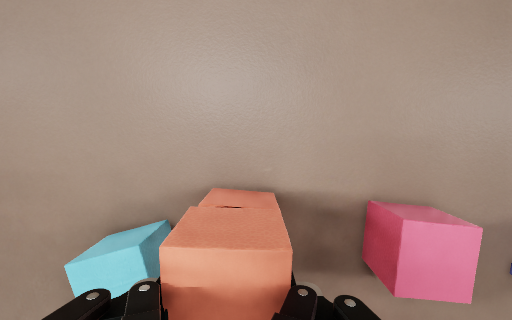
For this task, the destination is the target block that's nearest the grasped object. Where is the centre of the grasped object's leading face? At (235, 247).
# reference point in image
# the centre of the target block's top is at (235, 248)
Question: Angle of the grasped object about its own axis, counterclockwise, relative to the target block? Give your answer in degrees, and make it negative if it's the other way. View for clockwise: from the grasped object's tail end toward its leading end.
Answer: 5

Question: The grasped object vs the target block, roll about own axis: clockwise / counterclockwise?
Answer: counterclockwise

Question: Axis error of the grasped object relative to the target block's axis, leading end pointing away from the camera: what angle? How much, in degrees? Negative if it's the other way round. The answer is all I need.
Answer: -3

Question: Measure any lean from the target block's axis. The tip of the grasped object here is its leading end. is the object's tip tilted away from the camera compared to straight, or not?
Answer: no

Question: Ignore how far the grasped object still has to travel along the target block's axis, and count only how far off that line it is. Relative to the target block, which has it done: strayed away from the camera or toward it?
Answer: toward

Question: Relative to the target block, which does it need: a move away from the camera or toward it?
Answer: away

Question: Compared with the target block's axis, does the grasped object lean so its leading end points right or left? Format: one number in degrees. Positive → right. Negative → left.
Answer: -1

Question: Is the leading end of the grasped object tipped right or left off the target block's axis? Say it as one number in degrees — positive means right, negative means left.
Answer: -1

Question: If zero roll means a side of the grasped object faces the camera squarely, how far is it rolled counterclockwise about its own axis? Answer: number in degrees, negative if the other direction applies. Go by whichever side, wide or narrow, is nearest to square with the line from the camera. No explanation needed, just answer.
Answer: 9
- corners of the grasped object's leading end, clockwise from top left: (190, 205), (280, 207), (278, 287), (191, 286)
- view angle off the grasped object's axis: 28°
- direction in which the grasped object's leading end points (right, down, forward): [0.00, -0.14, 0.99]
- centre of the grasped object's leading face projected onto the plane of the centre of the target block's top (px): (236, 242)
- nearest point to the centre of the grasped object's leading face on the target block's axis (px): (234, 254)
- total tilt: 3°
